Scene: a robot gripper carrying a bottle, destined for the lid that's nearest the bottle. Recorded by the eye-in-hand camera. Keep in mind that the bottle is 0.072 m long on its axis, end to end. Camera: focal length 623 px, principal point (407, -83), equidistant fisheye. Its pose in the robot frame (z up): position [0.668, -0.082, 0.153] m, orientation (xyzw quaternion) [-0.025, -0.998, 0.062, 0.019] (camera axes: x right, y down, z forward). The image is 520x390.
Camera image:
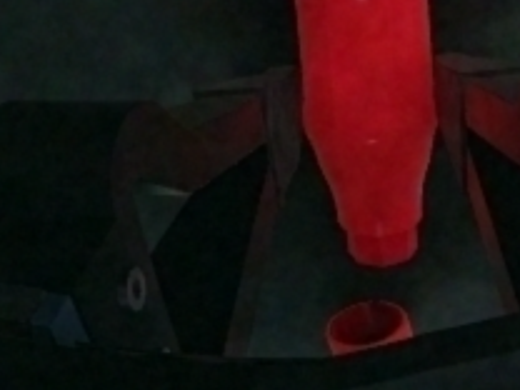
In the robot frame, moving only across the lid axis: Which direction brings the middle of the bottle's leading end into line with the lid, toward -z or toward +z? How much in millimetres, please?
0.3 mm +z
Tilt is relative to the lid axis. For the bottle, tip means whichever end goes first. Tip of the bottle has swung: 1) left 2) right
1
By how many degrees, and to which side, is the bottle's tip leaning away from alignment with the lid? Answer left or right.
7.9 degrees, left
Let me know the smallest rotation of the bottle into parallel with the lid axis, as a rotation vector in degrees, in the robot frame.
[0, 1, 8]
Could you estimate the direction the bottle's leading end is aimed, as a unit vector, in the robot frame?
[-0.02, 0.99, -0.13]
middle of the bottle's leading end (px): (383, 249)
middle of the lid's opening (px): (365, 323)
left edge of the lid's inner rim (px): (331, 331)
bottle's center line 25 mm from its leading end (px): (374, 153)
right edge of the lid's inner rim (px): (400, 314)
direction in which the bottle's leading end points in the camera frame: [0.07, 1.00, 0.01]
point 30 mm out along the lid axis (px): (335, 223)
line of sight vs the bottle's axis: 59.3°
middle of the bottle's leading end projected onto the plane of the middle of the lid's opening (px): (401, 316)
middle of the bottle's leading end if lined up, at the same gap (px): (345, 257)
